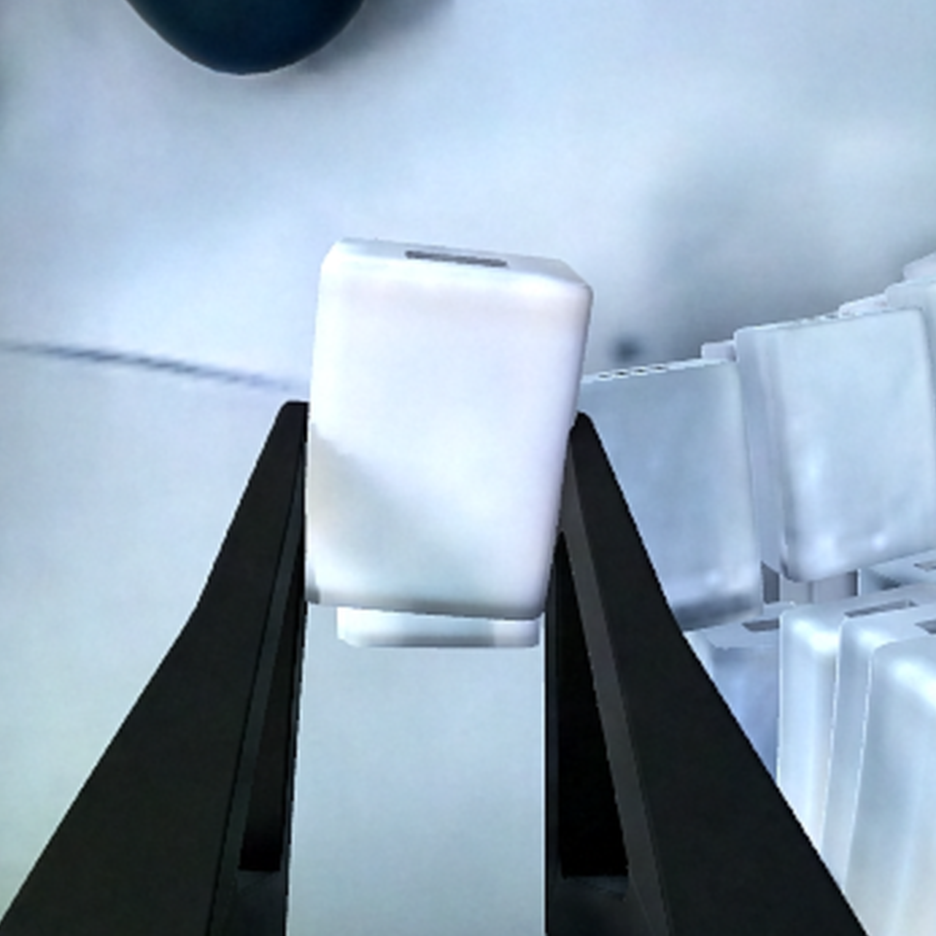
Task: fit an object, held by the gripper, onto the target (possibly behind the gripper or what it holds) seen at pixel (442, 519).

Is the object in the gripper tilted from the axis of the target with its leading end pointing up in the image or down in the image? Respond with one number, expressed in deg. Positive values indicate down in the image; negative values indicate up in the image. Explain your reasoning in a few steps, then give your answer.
Leading end at [435, 398]
20 mm back along its center line: [439, 450]
If it were straight, that would be at [436, 409]
The difference has a component of 42.4 px down in the image
At about 7.92 px/mm, that's 42.4 / 7.92 = 5.4 mm
Its back end leans asin(5.4 / 20) = 16° that way, so its leading end points up in the image
=> -16

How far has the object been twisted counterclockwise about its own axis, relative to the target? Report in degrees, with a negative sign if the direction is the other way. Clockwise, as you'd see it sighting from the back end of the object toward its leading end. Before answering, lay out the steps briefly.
Across its leading end, its midline runs from [325, 388] to [544, 409]
Matched to the target, that would run from [325, 400] to [545, 397]
So it's rolled about 6° clockwise
=> -6

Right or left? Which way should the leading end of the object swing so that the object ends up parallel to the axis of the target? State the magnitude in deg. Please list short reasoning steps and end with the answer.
Leading end at [435, 398]
20 mm back along its center line: [439, 450]
If it were straight, that would be at [436, 409]
The difference has a component of 2.9 px right
At about 7.96 px/mm, that's 2.9 / 7.96 = 0.4 mm
Its back end leans asin(0.4 / 20) = 1° that way, so its leading end points left
=> 1 degree right

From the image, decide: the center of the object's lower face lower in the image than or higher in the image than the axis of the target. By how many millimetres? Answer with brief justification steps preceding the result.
Leading end at [435, 398], target at [442, 519]
Gap along the axis ≈ 12.8 mm
Pushed straight on, it lands at [435, 393]
Its miss has a component of 125.9 px up in the image
Scale that way ≈ 6.07 px/mm
Offset = 125.9 / 6.07 = 20.7 mm
=> 20.7 mm higher

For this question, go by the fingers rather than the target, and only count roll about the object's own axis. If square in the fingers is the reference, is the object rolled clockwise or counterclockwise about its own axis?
Clockwise

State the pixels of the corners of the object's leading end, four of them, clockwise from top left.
[337, 234], [567, 258], [523, 543], [317, 525]

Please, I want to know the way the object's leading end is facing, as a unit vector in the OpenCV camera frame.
[-0.04, -0.32, 0.95]
